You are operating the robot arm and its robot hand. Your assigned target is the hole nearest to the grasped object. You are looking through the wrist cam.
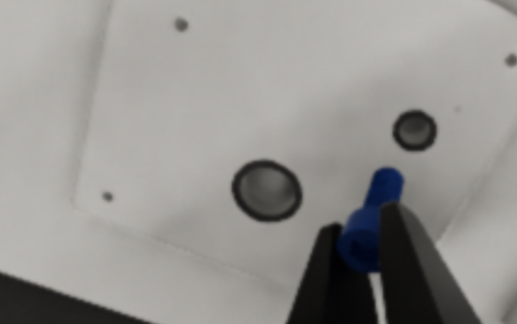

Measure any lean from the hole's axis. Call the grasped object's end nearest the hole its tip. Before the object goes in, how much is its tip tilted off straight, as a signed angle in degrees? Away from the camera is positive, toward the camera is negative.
-6°
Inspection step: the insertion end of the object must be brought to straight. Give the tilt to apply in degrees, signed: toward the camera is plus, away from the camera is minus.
-6°
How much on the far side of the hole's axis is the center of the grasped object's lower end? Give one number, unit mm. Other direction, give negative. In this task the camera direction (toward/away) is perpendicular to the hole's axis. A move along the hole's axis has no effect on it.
6.3
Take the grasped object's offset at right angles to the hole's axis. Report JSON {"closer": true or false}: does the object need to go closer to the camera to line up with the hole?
{"closer": true}
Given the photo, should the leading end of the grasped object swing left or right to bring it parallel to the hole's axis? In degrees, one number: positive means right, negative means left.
-10
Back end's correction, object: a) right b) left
a
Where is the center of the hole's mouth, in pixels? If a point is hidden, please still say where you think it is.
(414, 131)
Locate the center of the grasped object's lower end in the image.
(388, 178)
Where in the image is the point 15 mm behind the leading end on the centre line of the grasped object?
(378, 213)
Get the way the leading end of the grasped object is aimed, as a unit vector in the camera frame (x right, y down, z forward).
[0.18, -0.55, 0.82]
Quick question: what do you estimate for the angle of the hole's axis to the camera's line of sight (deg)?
21
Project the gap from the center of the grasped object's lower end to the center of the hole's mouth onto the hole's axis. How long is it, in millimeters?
16.3 mm
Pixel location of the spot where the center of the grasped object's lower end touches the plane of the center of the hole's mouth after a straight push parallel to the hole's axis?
(388, 153)
